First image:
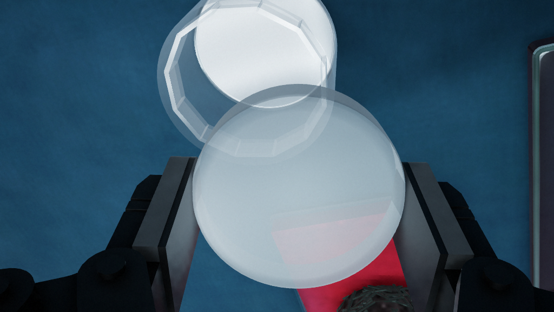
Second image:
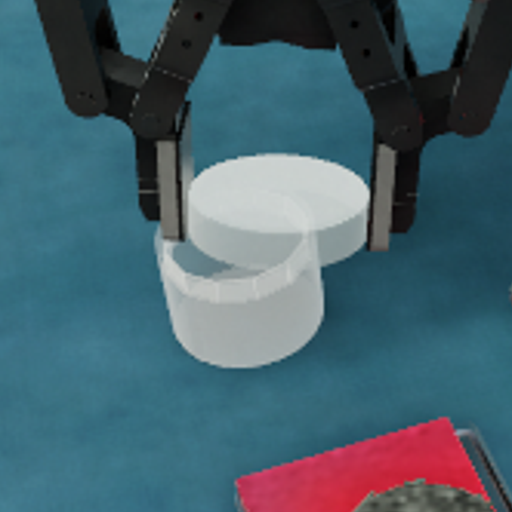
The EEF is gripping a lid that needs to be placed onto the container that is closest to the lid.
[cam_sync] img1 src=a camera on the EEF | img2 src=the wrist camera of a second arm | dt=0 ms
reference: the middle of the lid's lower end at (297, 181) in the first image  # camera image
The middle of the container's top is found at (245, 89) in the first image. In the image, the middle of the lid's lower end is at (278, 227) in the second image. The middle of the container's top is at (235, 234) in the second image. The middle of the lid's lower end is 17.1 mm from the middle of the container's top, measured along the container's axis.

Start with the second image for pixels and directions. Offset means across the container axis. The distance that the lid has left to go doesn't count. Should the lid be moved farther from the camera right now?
Yes
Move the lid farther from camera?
Yes
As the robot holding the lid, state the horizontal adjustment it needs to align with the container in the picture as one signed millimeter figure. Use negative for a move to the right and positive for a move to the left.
+13.5 mm
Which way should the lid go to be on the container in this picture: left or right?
left
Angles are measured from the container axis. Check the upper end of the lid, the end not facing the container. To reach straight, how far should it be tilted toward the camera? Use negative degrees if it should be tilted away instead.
11.5°
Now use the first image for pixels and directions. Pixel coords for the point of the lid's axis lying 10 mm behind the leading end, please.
(298, 196)
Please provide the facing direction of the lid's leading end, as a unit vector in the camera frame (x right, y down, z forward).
[0.02, -0.35, 0.93]
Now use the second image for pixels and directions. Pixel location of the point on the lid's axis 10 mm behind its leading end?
(279, 197)
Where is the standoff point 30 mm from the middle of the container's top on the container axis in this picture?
(223, 159)
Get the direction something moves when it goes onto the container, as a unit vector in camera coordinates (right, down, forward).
[-0.03, 0.70, 0.72]
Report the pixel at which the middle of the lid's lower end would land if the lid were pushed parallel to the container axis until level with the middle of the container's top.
(284, 270)
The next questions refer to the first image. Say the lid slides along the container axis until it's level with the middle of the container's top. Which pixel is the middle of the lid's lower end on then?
(302, 147)
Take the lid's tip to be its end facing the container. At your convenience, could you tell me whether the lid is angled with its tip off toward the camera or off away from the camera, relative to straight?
Away
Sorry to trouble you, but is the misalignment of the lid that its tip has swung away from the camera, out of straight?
Yes
